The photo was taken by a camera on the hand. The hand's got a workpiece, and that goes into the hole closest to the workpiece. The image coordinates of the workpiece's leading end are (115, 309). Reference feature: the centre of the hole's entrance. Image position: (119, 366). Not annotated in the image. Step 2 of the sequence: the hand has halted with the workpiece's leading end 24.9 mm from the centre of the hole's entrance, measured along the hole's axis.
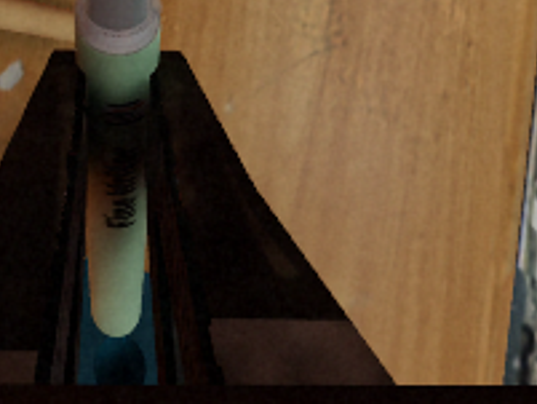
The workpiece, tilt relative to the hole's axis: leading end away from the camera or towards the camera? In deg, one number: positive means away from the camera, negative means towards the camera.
4

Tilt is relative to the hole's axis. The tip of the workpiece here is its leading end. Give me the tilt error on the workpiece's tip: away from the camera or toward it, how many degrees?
Away from the camera, 4°

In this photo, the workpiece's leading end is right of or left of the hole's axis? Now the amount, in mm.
left, 0.8 mm

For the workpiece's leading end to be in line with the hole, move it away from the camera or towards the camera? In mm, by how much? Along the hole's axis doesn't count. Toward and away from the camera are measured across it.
away, 2.0 mm

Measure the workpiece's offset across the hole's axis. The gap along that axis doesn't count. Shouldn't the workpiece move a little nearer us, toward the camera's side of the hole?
No
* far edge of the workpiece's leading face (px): (116, 280)
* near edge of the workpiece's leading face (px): (115, 340)
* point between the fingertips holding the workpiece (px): (116, 77)
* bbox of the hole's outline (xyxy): [93, 335, 145, 401]
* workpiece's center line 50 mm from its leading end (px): (116, 149)
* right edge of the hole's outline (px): (146, 368)
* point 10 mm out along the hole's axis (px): (120, 340)
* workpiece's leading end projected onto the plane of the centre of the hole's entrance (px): (115, 378)
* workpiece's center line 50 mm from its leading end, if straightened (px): (116, 128)
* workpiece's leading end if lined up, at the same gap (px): (120, 297)
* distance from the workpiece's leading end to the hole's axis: 2.1 mm
